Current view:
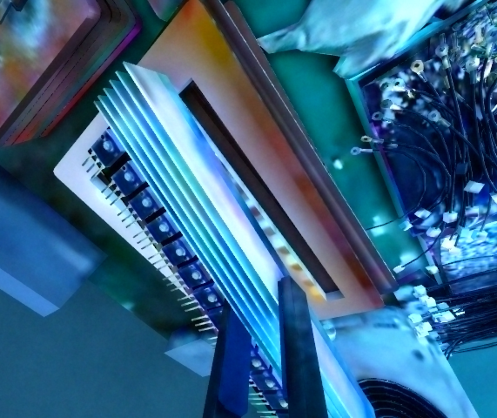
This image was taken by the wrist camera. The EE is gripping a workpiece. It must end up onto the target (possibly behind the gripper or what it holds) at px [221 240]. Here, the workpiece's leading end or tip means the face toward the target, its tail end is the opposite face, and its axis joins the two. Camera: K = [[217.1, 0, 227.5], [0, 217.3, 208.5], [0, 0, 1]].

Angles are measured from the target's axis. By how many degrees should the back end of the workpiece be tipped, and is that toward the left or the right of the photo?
11°, toward the right.

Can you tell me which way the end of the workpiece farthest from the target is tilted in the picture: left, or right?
Left

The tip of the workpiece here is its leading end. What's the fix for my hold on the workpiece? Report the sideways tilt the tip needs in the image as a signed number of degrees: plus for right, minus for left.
-11°

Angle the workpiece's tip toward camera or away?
toward

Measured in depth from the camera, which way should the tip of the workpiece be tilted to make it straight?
Toward the camera

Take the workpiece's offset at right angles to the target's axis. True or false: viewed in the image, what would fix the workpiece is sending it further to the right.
False

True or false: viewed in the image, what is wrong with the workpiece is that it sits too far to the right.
True

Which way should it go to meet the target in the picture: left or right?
Left

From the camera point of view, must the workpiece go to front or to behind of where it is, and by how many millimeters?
To behind, 18.7 mm
